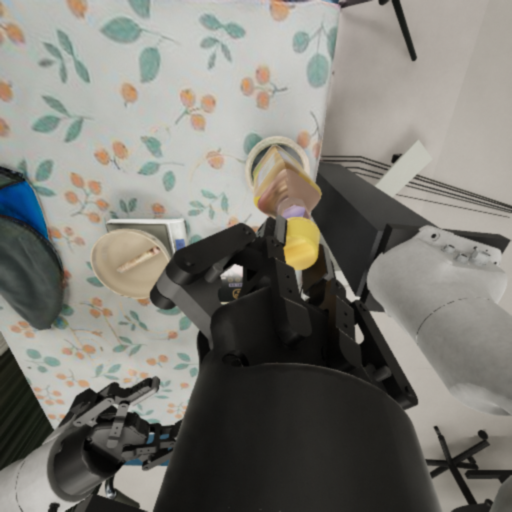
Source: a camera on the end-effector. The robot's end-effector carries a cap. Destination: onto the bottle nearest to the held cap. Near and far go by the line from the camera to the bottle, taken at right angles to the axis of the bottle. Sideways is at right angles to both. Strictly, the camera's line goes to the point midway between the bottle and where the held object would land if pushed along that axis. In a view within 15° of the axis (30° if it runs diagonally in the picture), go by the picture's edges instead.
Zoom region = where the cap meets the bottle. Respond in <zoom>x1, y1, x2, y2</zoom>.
<zoom>240, 190, 340, 290</zoom>
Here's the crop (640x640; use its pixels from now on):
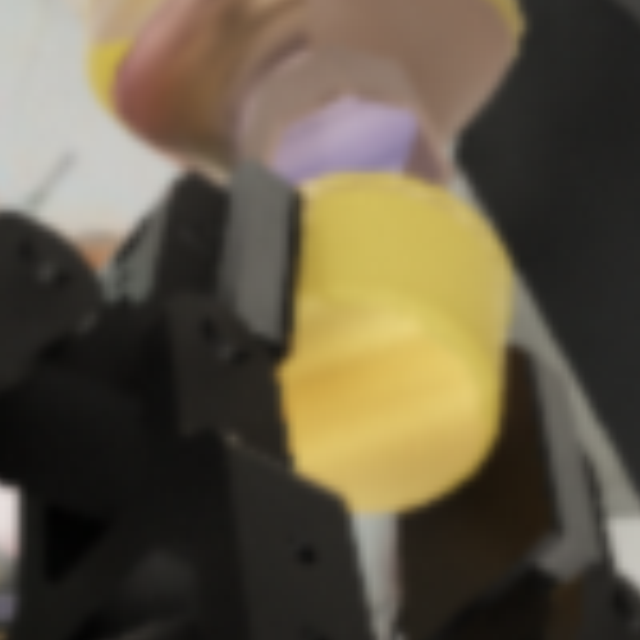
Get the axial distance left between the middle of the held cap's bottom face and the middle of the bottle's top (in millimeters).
35.0 mm
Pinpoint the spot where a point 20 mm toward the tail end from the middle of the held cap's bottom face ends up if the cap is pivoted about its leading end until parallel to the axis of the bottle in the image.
(395, 370)
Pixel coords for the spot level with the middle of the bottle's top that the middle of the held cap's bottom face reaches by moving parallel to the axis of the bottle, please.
(330, 183)
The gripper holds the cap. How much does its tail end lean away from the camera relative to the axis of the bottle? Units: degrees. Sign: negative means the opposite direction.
6.6
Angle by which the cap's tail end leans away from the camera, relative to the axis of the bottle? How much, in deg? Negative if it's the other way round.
6.6
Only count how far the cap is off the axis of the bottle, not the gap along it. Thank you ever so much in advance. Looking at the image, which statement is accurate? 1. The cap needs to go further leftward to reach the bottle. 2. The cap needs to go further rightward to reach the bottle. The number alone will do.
2
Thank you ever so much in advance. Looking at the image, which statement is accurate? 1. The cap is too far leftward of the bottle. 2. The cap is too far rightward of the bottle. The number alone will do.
1
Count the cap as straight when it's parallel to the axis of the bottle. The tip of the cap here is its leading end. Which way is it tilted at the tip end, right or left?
right
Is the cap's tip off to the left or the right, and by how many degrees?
The right, 15.2°
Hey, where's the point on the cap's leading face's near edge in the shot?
(320, 175)
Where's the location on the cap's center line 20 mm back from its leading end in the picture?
(353, 401)
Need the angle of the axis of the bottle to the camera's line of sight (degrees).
22.3 degrees
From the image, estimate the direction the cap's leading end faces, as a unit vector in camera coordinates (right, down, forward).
[0.19, -0.64, 0.75]
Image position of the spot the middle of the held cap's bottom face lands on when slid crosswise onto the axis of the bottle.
(393, 291)
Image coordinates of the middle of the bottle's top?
(352, 183)
